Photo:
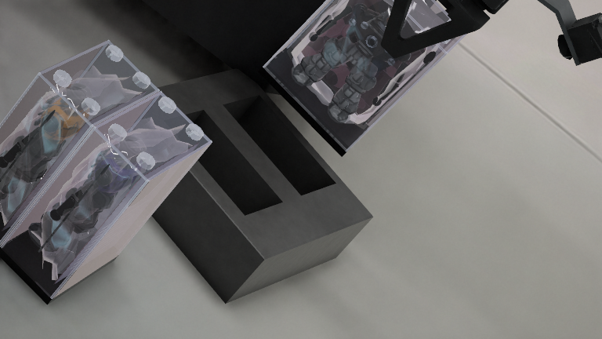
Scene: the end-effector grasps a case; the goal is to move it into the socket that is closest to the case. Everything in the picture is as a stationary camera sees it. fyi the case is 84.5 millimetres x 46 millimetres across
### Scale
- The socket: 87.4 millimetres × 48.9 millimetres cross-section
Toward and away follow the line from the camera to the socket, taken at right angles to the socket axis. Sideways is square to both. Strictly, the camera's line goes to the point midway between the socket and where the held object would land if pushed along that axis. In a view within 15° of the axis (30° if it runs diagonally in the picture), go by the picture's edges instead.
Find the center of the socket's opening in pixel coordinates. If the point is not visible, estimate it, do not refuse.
(279, 144)

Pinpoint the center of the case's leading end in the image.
(311, 103)

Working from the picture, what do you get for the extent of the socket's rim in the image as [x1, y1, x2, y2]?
[222, 95, 336, 195]

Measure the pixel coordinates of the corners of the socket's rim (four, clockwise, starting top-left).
(222, 104), (259, 95), (336, 183), (301, 195)

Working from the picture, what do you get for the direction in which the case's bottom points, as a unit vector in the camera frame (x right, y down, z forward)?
[-0.61, 0.60, 0.51]

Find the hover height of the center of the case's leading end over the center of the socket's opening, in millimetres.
30.3 mm

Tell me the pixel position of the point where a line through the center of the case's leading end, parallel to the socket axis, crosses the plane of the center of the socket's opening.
(287, 131)

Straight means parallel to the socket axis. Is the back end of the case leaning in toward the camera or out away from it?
toward

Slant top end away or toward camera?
away

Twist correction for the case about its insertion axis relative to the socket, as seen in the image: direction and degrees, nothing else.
clockwise 13°

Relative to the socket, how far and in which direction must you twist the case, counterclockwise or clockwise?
Twist it 13° clockwise.

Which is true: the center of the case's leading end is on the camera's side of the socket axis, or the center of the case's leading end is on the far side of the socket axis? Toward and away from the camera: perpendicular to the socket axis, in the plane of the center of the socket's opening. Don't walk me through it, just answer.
far side

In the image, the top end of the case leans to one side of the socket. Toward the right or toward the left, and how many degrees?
Toward the right, 4°

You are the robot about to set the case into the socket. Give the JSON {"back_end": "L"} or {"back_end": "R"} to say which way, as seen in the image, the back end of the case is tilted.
{"back_end": "R"}

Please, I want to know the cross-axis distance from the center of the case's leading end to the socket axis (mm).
21.5 mm
